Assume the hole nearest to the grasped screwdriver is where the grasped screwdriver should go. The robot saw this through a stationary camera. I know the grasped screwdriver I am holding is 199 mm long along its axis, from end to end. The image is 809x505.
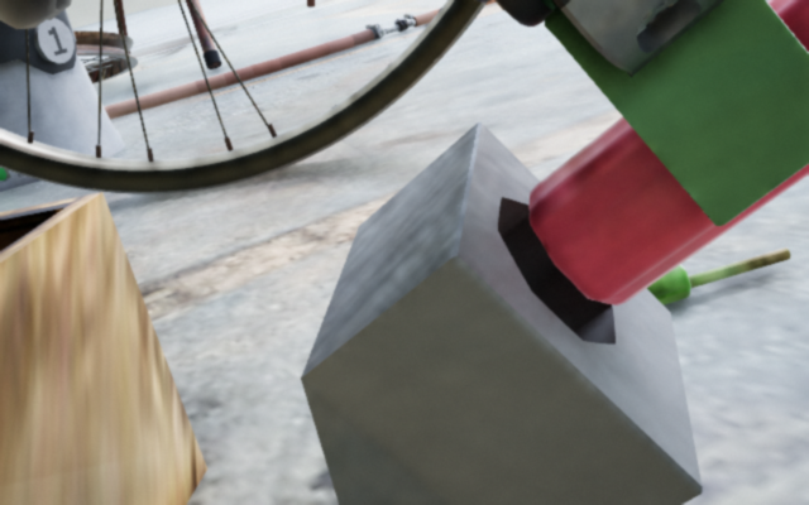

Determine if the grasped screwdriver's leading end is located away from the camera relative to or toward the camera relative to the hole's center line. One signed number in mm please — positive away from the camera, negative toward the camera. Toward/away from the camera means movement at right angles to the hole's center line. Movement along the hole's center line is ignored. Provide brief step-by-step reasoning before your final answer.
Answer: Leading end at (565, 254), hole at (558, 269)
Gap along the axis ≈ 1.9 mm
Pushed straight in, it lands at (556, 261)
Its miss has a component of 4.0 px away from the camera
Scale that way ≈ 2.02 px/mm
Offset = 4.0 / 2.02 = 2.0 mm
=> 2.0
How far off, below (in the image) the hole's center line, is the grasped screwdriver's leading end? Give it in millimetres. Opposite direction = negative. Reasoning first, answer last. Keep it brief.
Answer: Leading end at (565, 254), hole at (558, 269)
Gap along the axis ≈ 1.9 mm
Pushed straight in, it lands at (556, 261)
Its miss has a component of 7.8 px up in the image
Scale that way ≈ 6.09 px/mm
Offset = 7.8 / 6.09 = 1.3 mm
=> -1.3
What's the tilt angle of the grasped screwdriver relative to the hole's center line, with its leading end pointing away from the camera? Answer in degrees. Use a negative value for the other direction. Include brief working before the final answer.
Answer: Leading end at (565, 254)
10 mm back along its center line: (614, 218)
If it were straight, that would be at (613, 219)
The difference has a component of 1.1 px away from the camera
At about 1.65 px/mm, that's 1.1 / 1.65 = 0.7 mm
Its rear end leans asin(0.7 / 10) = 4° that way, so its leading end points toward the camera
=> -4
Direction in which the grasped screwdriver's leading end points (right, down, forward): [-0.72, 0.58, 0.38]
